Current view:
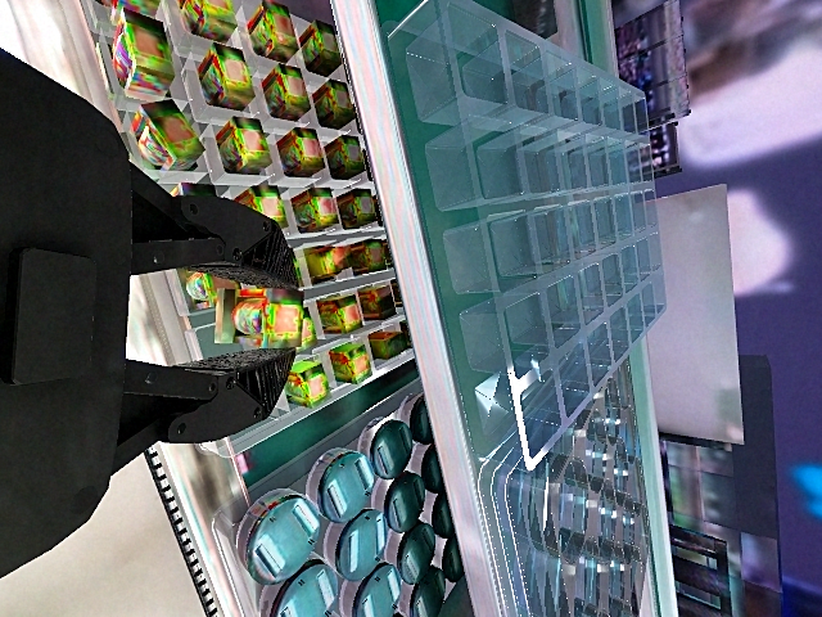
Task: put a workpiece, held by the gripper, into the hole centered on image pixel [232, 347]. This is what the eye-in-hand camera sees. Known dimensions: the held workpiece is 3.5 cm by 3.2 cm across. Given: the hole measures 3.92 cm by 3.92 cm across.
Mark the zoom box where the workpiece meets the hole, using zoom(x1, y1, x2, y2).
zoom(120, 220, 320, 420)
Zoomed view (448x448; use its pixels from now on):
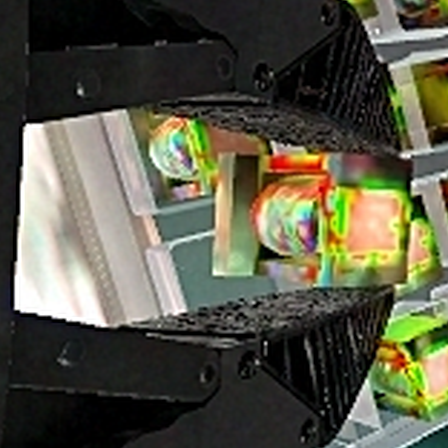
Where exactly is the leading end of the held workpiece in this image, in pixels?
[272, 214]
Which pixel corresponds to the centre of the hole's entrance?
[253, 285]
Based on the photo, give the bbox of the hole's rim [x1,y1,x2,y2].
[165, 210, 328, 368]
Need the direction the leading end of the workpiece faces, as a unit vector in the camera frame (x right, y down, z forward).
[-0.80, -0.02, 0.61]
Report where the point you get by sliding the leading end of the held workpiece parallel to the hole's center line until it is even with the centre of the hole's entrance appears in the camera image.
[227, 219]
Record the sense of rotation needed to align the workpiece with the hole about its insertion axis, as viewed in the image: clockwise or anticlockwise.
anticlockwise
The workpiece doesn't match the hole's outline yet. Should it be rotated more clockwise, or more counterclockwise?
It should be rotated more counterclockwise.
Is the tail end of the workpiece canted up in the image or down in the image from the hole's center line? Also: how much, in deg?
4 degrees down
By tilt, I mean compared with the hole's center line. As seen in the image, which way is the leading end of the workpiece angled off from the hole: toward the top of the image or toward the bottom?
top
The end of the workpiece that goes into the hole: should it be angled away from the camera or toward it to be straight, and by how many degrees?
Away from the camera, 5°
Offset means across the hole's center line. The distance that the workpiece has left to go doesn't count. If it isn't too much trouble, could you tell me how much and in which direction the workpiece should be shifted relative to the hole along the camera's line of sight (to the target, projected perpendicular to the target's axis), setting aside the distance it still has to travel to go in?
8 mm away from the camera
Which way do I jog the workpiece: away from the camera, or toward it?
away
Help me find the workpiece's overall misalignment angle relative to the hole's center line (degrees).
6
